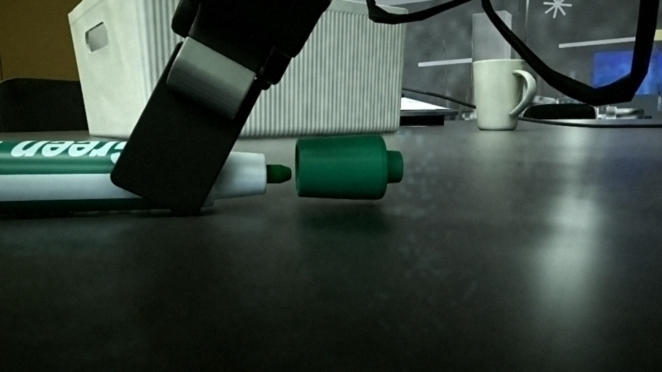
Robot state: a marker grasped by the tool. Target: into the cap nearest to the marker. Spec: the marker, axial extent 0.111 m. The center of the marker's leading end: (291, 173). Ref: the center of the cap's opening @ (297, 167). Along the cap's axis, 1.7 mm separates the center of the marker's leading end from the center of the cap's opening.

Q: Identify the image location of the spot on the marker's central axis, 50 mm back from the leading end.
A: (96, 176)

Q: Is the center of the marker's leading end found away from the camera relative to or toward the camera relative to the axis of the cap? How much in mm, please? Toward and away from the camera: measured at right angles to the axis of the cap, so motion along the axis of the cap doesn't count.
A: Unclear from this view: probably between 13 mm toward and 6 mm away. I'd look again from closer, or from another side.

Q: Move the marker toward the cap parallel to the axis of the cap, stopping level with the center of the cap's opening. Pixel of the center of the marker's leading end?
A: (297, 173)

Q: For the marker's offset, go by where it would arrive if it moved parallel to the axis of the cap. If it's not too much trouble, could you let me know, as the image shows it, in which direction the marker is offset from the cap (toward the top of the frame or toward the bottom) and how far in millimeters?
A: Toward the bottom of the frame, 2 mm

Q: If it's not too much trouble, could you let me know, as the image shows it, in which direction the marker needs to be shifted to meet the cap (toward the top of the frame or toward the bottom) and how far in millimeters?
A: Toward the top of the frame, 2 mm

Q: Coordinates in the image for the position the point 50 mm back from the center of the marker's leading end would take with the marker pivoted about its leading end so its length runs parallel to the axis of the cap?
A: (100, 178)

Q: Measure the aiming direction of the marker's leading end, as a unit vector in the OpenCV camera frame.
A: [0.98, -0.02, 0.19]

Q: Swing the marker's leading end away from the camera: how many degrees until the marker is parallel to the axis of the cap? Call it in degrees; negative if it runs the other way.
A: -4
